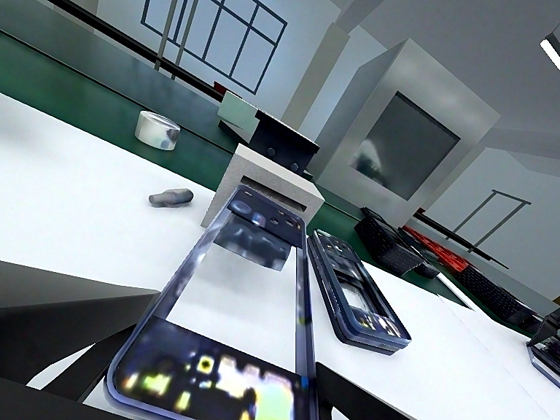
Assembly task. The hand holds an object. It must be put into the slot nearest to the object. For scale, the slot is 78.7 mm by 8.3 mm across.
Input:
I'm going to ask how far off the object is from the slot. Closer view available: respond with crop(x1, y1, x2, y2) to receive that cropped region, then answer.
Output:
crop(140, 90, 460, 410)
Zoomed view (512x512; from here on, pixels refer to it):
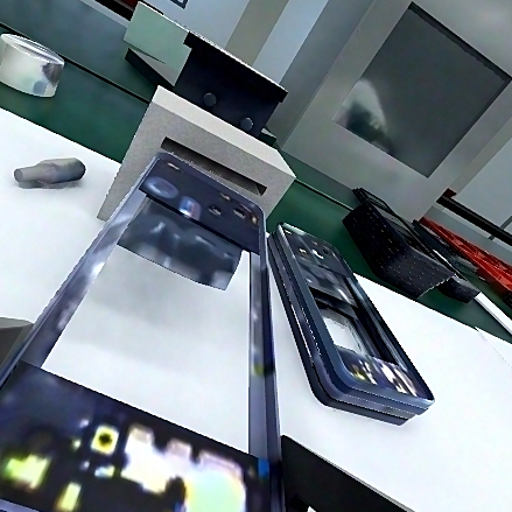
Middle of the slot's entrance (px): (216, 168)
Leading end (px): (211, 182)
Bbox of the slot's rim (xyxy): [159, 136, 267, 196]
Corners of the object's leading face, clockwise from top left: (166, 150), (259, 204), (253, 212), (161, 159)
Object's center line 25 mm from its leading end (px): (207, 201)
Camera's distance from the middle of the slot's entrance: 22.0 cm
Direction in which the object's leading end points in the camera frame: [0.07, -0.46, 0.88]
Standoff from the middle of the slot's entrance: 12.9 mm
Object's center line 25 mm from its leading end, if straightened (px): (214, 201)
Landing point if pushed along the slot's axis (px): (210, 174)
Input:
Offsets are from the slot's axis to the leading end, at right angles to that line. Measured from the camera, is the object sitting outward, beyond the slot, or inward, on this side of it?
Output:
Outward
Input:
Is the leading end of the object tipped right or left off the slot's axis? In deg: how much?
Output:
10.0° right
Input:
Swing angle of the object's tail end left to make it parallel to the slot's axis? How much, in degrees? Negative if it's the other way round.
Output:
-10.0
